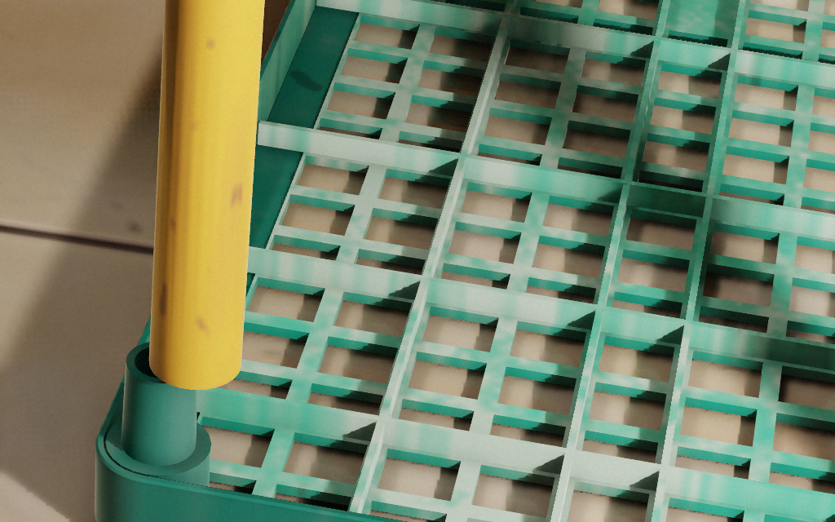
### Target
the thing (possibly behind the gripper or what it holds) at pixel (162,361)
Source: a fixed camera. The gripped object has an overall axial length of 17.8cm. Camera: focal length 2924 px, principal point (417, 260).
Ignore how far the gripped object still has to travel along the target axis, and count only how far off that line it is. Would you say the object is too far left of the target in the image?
No

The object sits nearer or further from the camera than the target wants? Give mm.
Nearer, 7 mm.

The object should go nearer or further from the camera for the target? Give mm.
Further, 7 mm.

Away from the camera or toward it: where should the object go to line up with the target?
Away from it
